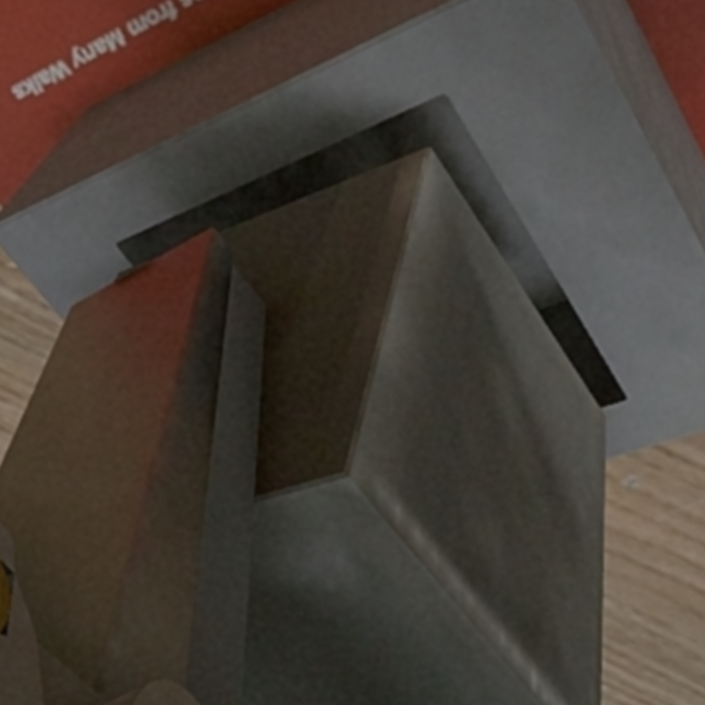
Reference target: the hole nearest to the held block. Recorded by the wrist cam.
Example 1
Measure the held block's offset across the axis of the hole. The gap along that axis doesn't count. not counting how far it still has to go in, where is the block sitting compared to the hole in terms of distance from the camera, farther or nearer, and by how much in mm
nearer, 1.3 mm
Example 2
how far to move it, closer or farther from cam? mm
farther, 1.3 mm
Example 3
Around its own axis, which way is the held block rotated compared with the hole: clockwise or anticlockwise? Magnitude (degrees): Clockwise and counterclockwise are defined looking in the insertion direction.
0°
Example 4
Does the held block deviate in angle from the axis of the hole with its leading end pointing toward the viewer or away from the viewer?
toward
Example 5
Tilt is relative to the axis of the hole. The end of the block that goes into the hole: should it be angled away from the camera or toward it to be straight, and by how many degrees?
Away from the camera, 5°
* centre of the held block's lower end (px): (364, 345)
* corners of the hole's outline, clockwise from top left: (114, 243), (445, 92), (628, 399), (317, 498)
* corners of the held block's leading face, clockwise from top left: (117, 271), (429, 144), (607, 418), (315, 497)
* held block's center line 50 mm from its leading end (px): (283, 648)
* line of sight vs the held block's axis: 45°
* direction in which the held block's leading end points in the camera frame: [0.15, -0.59, 0.79]
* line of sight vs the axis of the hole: 39°
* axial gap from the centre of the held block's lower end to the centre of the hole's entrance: 7.5 mm
